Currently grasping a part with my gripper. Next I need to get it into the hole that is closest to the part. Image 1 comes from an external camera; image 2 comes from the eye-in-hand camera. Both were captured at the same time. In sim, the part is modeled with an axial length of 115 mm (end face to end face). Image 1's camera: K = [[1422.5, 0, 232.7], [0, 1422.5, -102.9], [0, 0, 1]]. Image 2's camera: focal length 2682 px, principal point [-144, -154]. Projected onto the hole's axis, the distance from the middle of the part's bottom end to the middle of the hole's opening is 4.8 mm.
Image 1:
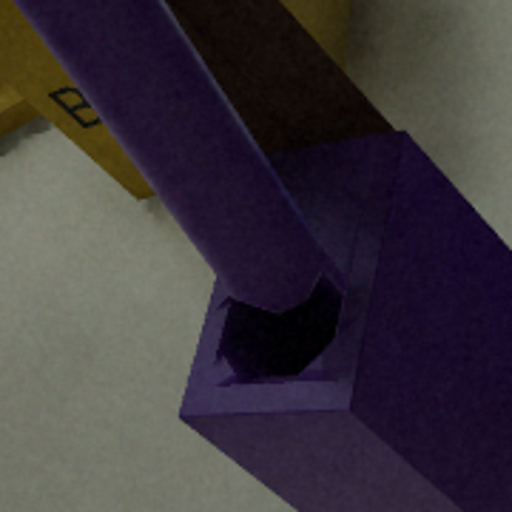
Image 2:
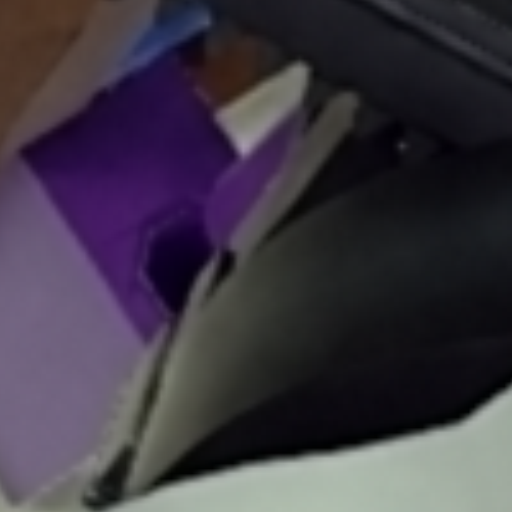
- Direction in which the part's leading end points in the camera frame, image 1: [0.41, 0.71, 0.57]
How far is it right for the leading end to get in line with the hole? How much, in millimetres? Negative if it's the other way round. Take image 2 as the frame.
-2.4
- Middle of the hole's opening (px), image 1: [282, 315]
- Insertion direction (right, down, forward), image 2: [-0.13, 0.35, 0.93]
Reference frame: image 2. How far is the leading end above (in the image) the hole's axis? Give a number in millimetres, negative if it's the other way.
+2.4
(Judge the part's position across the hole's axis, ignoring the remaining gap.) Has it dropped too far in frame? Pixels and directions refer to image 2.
No
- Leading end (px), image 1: [285, 281]
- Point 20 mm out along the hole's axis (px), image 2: [256, 220]
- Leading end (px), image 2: [239, 230]
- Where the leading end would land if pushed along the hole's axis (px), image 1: [312, 306]
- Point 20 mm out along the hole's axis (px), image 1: [161, 205]
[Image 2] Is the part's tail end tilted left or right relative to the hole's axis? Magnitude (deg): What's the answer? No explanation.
Right, 6.2°
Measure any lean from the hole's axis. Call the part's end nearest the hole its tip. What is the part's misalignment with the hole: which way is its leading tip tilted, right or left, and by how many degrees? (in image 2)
Left, 6.2 degrees
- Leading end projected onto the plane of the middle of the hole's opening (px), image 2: [226, 240]
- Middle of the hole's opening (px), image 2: [204, 263]
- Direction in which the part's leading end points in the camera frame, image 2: [-0.23, 0.46, 0.86]
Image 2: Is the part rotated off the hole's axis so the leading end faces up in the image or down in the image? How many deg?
Down, 7.7°
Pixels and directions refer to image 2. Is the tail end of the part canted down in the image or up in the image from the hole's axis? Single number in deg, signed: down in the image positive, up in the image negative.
-7.7
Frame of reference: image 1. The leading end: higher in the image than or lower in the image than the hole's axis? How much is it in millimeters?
Higher, 2.5 mm
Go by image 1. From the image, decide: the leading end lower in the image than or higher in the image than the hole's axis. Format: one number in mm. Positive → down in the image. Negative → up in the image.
-2.5
